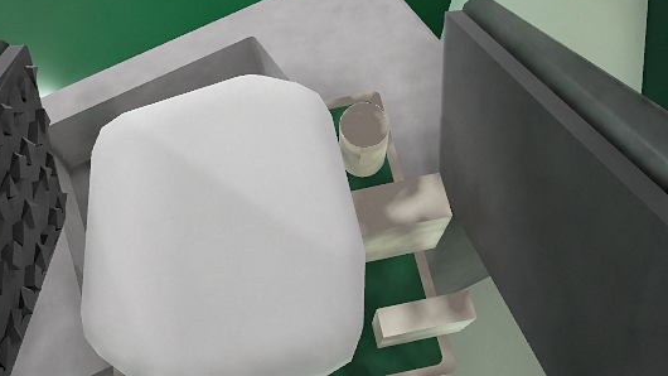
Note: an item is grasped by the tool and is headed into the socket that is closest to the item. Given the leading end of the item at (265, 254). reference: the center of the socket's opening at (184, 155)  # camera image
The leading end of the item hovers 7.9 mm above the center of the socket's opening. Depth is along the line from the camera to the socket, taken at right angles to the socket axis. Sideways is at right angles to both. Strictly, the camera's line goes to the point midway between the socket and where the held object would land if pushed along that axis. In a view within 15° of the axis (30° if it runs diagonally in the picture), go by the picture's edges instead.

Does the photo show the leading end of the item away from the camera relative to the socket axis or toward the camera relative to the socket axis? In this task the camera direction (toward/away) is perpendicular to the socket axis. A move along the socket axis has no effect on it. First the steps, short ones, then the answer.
Lower end at (265, 254), socket at (184, 155)
Gap along the axis ≈ 7.9 mm
Pushed straight in, it lands at (277, 281)
Its miss has a component of 153.1 px toward the camera
Scale that way ≈ 5.37 px/mm
Offset = 153.1 / 5.37 = 28.5 mm
So: Toward
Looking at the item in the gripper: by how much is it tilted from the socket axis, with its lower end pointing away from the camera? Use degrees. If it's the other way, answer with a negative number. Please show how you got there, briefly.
Lower end at (265, 254)
20 mm back along its center line: (247, 212)
If it were straight, that would be at (228, 166)
The difference has a component of 44.8 px toward the camera
At about 7.49 px/mm, that's 44.8 / 7.49 = 6.0 mm
Its top leans asin(6.0 / 20) = 17° that way, so its lower end points away from the camera
So: +17
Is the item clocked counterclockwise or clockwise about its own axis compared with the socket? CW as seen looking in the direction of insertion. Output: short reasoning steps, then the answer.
Across its lower end, its midline runs from (108, 288) to (425, 220)
Matched to the socket, that would run from (117, 326) to (409, 185)
So it's rolled about 14° clockwise
So: Clockwise
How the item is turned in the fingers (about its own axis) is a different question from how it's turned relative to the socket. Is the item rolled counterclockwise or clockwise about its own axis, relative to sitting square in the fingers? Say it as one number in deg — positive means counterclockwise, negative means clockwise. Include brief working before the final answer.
Across its lower end, its midline runs from (108, 288) to (425, 220)
Square in the fingers, that would run from (107, 272) to (428, 236)
So it's rolled about 6° counterclockwise
So: +6
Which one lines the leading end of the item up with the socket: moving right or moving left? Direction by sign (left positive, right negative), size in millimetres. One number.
+4.7
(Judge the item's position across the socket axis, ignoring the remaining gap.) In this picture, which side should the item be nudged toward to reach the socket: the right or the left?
It should be nudged toward the left.
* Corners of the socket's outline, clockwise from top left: (38, 130), (261, 31), (359, 185), (85, 313)
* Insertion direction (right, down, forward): [0.20, 0.60, 0.78]
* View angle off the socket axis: 41°
